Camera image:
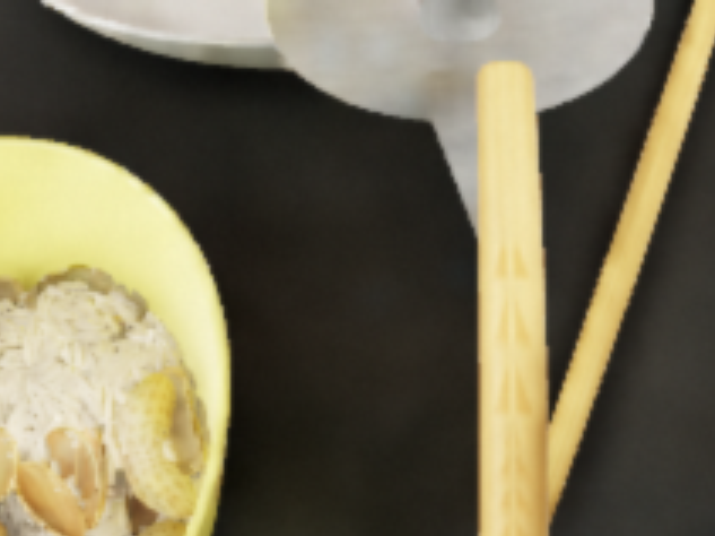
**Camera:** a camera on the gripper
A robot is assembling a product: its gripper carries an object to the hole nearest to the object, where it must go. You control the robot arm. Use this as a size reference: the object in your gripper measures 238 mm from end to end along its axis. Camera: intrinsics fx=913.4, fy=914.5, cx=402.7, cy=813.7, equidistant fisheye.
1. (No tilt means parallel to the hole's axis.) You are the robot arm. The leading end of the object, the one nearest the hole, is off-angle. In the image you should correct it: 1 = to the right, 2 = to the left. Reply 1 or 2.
2
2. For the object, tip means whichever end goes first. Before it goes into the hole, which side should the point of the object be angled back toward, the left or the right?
It should be angled back toward the left.
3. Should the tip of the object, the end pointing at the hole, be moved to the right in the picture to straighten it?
No
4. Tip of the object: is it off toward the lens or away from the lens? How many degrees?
Toward the lens, 5°
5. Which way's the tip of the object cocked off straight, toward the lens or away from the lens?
Toward
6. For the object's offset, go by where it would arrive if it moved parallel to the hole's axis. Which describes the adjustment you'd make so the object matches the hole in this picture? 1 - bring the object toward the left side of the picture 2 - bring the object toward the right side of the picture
1
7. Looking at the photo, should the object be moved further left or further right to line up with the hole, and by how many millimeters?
Further left, 5 mm
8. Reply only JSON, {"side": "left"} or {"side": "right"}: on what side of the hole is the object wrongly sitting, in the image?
{"side": "right"}
